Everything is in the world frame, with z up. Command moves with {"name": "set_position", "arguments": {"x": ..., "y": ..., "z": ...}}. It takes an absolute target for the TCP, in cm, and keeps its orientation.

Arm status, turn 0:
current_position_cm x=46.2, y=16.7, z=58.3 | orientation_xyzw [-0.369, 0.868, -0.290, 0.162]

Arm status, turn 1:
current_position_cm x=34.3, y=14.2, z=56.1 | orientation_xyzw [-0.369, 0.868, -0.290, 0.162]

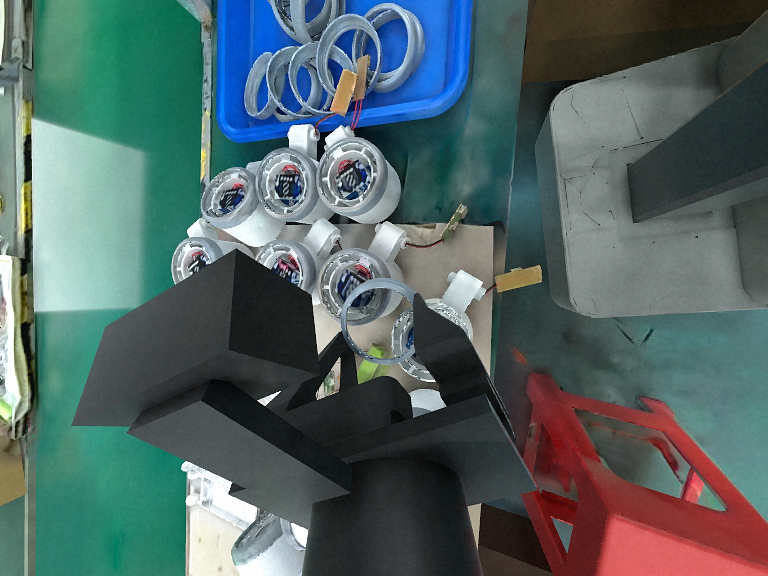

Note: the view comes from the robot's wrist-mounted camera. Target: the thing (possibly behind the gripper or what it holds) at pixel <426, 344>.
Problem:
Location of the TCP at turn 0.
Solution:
x=46.2, y=16.7, z=58.3
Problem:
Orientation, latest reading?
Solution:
[-0.369, 0.868, -0.290, 0.162]
